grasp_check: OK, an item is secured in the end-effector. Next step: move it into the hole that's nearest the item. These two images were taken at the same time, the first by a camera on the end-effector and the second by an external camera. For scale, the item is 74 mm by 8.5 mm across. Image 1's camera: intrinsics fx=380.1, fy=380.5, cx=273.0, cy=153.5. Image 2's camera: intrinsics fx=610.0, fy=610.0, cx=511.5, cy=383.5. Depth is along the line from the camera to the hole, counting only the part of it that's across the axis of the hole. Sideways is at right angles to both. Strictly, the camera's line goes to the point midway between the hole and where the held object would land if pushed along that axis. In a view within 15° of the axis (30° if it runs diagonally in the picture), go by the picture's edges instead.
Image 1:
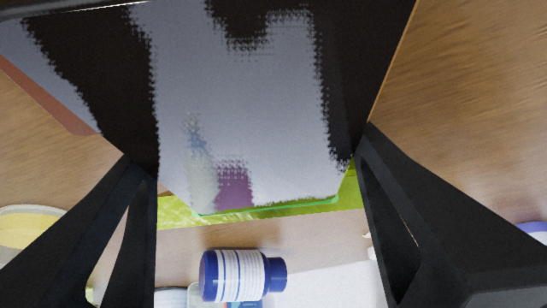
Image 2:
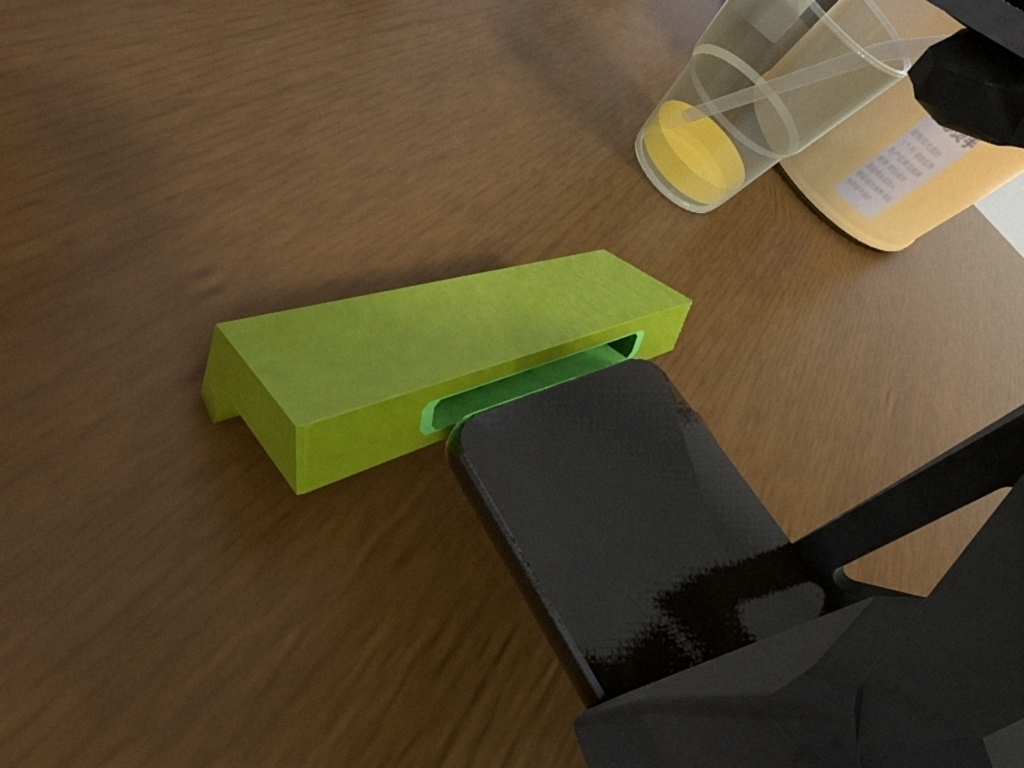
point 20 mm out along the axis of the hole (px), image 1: [261, 207]
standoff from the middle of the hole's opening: 4.3 mm
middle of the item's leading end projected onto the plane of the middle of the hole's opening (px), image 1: [267, 199]
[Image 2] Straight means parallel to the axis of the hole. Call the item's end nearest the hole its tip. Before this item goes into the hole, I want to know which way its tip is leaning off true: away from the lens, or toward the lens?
Toward the lens
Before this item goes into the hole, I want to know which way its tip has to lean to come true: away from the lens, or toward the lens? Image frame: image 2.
Away from the lens
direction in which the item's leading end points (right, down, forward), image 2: [-0.51, -0.80, 0.32]
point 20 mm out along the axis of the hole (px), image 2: [602, 418]
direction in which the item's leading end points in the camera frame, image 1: [0.06, 0.34, 0.94]
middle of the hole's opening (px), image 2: [547, 375]
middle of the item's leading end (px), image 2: [553, 388]
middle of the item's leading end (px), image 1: [266, 200]
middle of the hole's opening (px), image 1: [263, 201]
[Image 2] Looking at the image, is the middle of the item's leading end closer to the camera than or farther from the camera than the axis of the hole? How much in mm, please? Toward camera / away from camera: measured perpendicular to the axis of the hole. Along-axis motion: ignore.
closer, 1.0 mm
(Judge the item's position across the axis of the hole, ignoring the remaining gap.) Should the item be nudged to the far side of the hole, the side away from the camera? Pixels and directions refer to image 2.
Yes
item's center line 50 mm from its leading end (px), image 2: [666, 559]
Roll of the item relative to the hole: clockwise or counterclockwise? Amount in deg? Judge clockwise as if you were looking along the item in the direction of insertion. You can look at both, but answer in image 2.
counterclockwise, 0.9°
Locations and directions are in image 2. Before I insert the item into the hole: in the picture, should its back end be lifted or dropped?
Lifted
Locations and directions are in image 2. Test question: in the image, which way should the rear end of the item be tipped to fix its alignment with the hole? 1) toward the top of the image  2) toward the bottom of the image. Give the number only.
1
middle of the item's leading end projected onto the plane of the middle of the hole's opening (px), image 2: [542, 380]
